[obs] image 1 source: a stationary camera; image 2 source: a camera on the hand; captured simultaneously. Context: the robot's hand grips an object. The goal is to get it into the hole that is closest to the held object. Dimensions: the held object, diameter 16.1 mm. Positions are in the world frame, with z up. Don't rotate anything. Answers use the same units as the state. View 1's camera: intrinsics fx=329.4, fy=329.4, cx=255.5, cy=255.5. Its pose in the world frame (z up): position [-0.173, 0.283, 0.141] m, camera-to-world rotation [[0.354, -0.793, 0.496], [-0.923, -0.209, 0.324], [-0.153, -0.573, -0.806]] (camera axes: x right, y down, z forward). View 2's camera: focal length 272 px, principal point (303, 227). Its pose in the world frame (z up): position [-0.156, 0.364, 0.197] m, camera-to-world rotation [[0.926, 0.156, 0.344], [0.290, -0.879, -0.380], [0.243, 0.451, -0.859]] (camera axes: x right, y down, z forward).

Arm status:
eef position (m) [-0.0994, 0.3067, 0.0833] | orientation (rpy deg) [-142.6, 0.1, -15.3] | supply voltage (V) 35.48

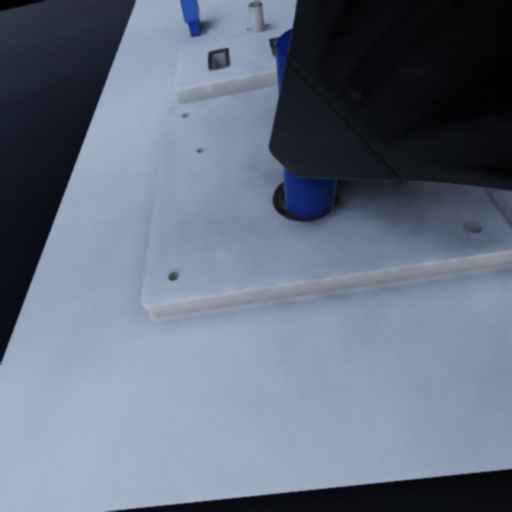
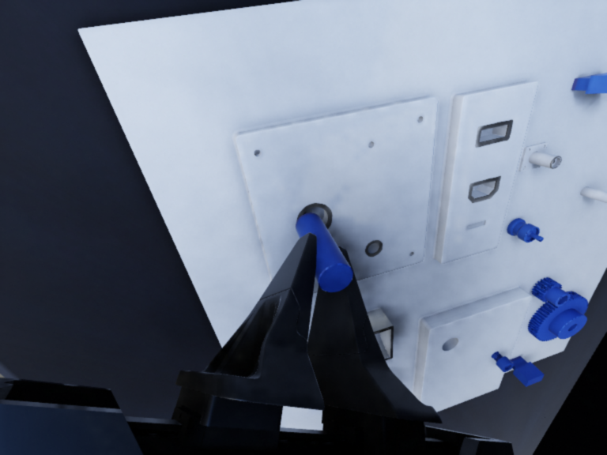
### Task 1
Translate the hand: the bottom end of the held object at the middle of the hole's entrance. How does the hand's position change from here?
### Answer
[0.0033, 0.0027, -0.0014]
